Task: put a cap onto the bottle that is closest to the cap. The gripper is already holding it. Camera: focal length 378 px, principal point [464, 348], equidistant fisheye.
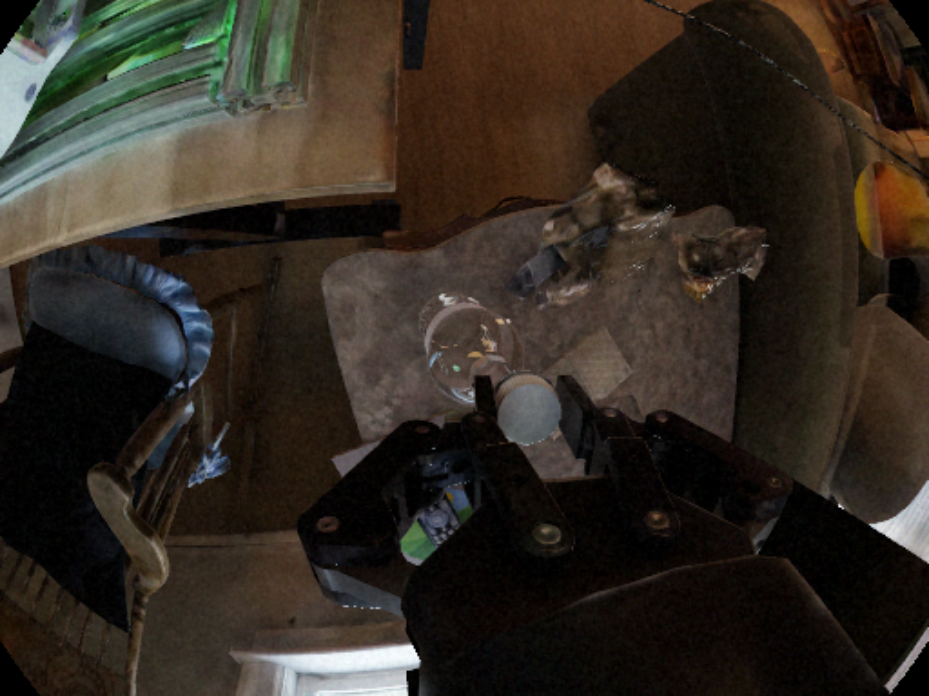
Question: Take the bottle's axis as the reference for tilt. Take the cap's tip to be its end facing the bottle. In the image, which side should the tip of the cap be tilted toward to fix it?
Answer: Left
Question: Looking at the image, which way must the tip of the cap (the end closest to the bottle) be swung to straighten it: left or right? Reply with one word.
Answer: left
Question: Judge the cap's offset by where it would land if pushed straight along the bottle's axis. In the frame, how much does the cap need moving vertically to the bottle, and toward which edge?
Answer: 1.7 mm, toward the bottom edge
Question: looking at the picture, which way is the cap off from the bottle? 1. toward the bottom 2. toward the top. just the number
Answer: 2
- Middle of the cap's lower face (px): [523, 402]
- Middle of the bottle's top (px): [494, 381]
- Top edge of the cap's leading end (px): [525, 370]
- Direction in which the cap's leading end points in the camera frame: [-0.02, -0.19, 0.98]
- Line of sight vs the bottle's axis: 23 degrees
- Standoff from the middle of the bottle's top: 37.4 mm
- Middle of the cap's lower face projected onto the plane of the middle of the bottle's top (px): [502, 377]
